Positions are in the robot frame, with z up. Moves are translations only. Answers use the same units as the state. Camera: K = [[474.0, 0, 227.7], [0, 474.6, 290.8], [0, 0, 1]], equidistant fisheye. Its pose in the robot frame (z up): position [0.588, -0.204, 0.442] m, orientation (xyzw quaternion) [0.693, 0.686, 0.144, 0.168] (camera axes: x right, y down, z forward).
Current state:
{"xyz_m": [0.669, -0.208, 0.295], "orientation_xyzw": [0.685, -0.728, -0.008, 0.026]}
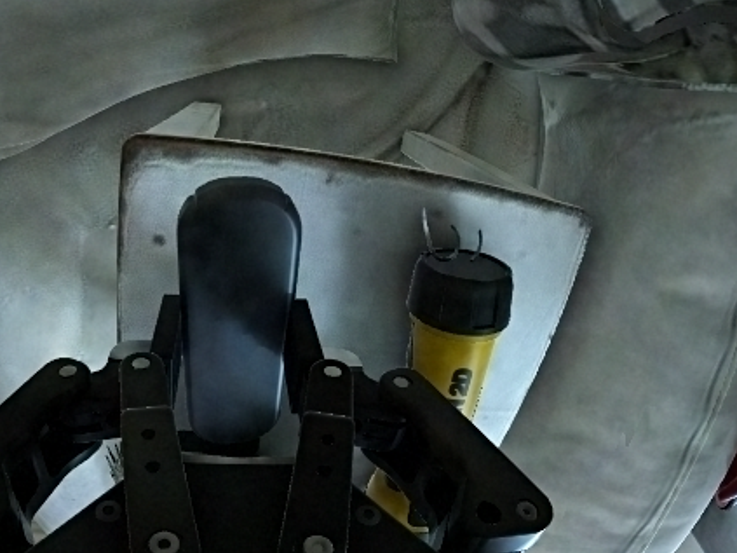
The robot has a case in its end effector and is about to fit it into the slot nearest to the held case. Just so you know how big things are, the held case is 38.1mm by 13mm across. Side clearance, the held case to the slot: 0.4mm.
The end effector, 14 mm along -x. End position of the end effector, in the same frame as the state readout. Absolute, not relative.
[0.655, -0.208, 0.295]

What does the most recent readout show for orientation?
[0.685, -0.728, -0.008, 0.026]

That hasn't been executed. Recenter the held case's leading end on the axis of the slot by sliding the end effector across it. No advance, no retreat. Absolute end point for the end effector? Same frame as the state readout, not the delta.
[0.669, -0.216, 0.295]
